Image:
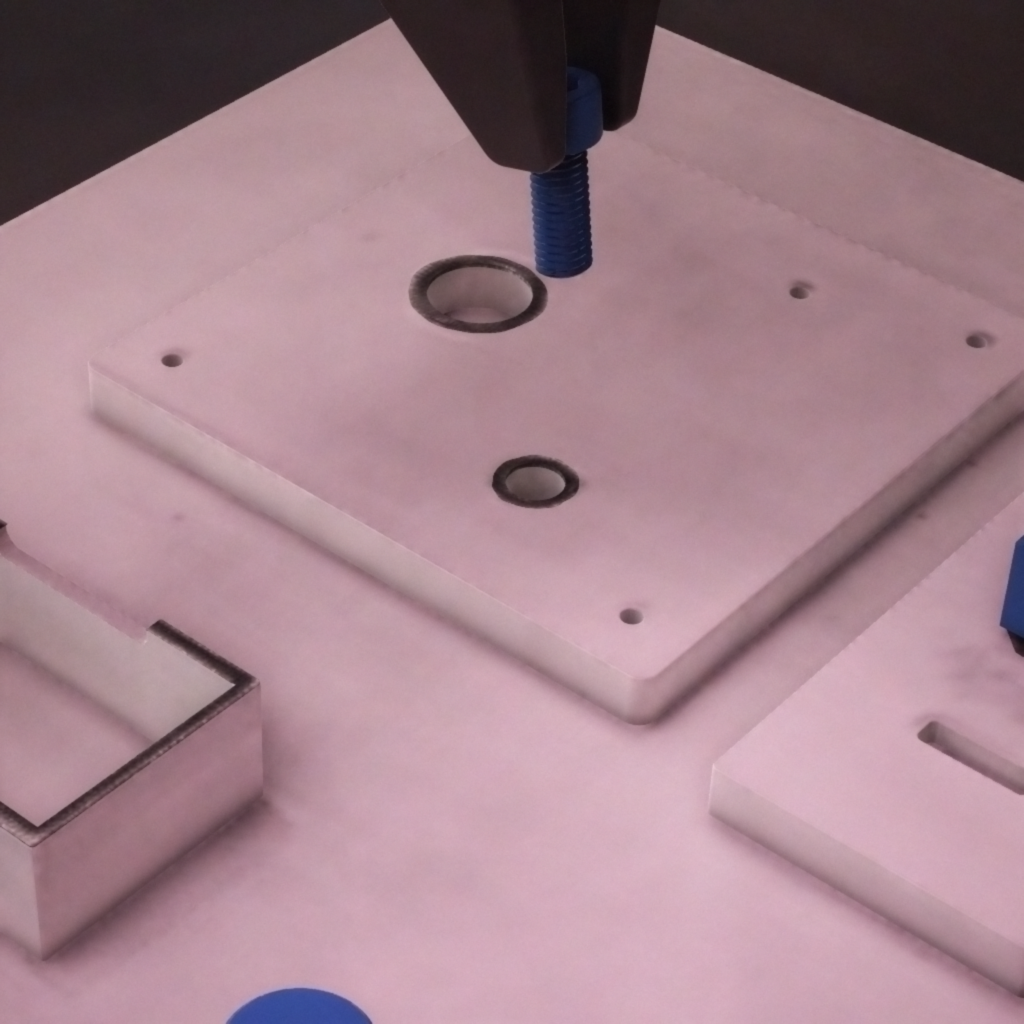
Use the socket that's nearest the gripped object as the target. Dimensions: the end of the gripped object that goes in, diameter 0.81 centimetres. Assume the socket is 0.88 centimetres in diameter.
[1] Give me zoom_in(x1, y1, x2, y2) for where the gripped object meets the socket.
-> zoom_in(290, 110, 790, 610)
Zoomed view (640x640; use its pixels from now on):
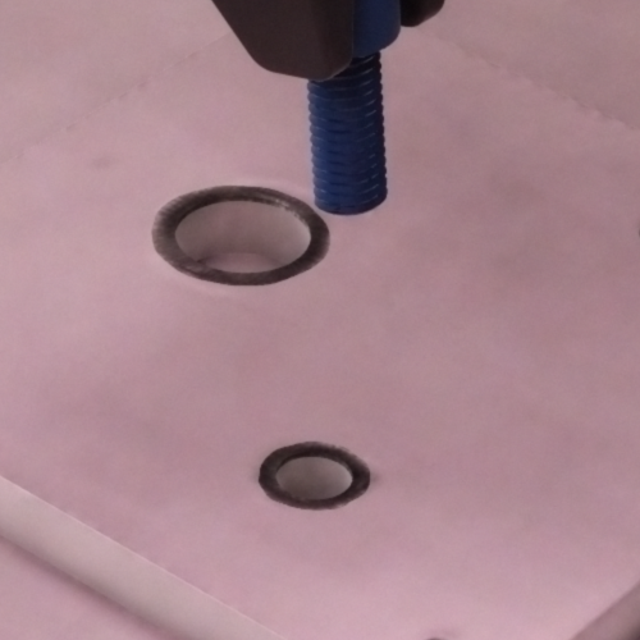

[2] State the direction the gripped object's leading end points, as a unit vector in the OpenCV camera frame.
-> [0.06, 0.84, 0.55]

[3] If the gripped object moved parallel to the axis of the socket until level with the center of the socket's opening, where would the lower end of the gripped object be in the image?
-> [336, 444]

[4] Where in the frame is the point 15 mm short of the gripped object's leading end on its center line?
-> [344, 77]

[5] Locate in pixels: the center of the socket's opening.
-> [314, 475]

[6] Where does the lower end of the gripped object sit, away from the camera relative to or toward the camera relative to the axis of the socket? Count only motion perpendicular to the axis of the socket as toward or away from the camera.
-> Away

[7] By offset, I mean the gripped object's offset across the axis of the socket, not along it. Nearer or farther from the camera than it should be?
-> farther

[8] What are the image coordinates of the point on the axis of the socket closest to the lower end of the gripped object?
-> [327, 229]

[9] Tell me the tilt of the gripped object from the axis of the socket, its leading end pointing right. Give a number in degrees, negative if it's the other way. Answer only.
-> +6

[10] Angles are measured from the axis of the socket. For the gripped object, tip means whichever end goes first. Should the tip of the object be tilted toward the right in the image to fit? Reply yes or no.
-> no

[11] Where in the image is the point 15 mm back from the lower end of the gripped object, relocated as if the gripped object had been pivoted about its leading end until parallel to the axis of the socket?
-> [358, 83]

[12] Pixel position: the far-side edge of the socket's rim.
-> [315, 451]
